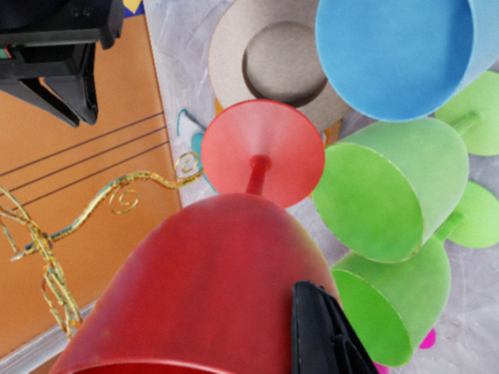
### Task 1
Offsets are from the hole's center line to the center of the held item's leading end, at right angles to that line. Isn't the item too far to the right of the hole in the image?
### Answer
No

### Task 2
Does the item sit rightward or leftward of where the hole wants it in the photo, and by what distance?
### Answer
Leftward, 7.1 mm

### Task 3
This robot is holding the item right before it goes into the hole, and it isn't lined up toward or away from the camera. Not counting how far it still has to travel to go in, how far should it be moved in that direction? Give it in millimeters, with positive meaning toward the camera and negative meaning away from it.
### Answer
+20.3 mm

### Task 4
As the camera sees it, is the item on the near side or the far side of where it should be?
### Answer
the far side

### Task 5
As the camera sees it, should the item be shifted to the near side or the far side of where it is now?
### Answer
the near side
